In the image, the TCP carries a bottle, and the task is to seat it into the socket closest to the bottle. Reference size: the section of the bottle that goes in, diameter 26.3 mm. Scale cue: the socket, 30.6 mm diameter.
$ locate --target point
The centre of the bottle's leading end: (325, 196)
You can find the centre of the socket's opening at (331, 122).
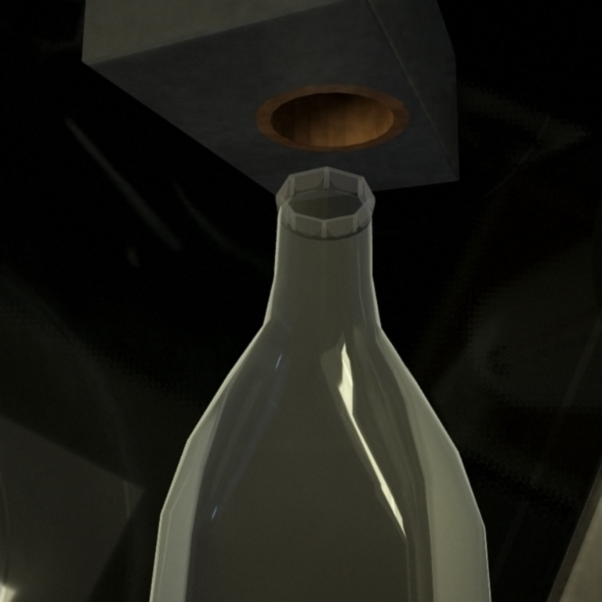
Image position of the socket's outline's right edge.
(394, 121)

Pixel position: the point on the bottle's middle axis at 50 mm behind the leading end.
(320, 380)

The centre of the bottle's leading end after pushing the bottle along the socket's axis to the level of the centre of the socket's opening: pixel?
(325, 138)

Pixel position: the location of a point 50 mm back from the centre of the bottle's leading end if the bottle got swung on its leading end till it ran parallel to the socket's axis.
(324, 390)

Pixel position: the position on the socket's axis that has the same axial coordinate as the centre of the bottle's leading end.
(331, 183)

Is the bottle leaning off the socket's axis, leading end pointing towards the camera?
no

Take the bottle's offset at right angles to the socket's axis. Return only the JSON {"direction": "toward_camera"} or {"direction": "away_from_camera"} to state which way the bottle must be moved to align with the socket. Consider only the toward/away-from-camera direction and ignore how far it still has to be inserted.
{"direction": "toward_camera"}

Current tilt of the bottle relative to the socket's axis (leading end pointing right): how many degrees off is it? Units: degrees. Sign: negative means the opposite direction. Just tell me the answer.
+1

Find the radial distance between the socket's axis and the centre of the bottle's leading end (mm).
9.8 mm
